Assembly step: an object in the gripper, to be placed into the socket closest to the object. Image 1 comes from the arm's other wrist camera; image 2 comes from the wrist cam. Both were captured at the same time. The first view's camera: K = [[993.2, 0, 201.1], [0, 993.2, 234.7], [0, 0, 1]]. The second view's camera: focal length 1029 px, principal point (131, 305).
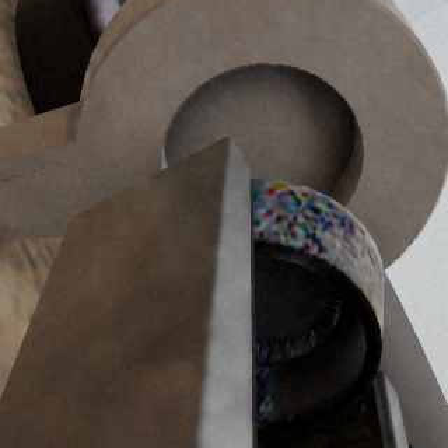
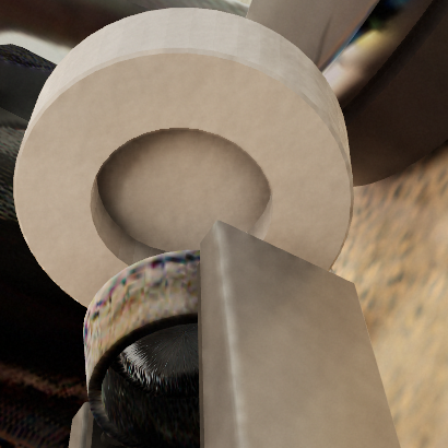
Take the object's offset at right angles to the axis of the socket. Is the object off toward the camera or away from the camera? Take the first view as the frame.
away from the camera

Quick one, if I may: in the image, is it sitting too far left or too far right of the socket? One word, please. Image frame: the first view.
left

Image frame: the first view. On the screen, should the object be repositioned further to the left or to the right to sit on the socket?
It should be repositioned further to the right.

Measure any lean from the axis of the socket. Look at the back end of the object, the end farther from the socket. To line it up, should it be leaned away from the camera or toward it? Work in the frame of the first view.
Toward it

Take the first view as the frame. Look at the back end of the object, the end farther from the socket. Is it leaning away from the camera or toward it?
Away

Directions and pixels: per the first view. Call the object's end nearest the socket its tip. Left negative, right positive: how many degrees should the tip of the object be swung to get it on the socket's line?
-11°
